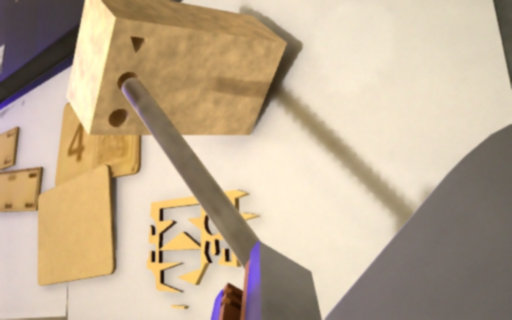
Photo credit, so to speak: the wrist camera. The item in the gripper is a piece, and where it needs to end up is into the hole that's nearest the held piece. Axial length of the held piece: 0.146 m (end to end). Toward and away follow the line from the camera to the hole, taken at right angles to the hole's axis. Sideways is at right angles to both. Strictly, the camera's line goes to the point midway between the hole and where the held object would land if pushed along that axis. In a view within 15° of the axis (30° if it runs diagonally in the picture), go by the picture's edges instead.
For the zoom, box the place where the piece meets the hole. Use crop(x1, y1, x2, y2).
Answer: crop(70, 30, 170, 130)
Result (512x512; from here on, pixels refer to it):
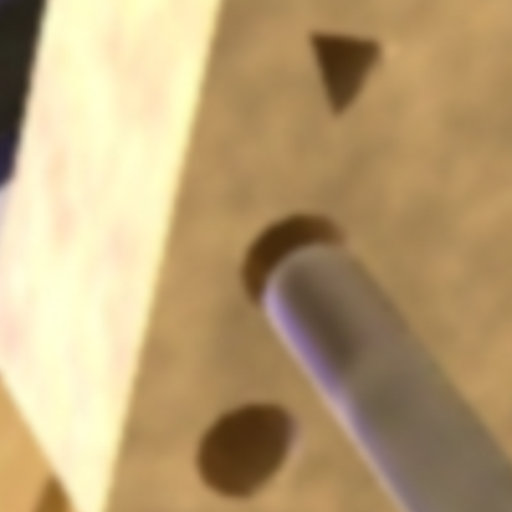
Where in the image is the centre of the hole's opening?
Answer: (298, 265)
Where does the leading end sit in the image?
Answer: (316, 290)
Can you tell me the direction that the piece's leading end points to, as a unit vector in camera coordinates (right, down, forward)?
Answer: [-0.51, -0.60, 0.62]
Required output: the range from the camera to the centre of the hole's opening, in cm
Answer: 21.3 cm
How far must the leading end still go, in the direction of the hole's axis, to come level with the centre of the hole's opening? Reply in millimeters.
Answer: 11.9 mm
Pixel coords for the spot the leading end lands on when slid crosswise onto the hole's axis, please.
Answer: (355, 342)
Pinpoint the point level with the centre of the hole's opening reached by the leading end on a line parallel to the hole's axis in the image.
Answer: (259, 214)
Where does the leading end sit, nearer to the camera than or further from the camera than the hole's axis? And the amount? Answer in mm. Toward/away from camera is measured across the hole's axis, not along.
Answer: Nearer, 5.9 mm
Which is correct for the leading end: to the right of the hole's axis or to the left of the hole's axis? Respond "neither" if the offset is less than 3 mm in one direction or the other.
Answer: neither
